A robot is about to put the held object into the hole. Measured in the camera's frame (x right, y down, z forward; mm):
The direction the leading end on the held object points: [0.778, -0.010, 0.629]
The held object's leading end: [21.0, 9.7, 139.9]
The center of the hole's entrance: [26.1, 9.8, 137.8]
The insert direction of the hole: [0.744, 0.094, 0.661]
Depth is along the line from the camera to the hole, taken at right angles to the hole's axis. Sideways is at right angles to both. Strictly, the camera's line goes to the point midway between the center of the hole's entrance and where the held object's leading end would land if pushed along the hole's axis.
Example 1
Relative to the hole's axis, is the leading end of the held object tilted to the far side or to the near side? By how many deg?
near side, 3 degrees
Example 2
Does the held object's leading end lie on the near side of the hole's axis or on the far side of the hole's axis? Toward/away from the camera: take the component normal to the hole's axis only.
far side
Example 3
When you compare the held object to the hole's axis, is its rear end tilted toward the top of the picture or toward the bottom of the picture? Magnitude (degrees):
down, 6 degrees
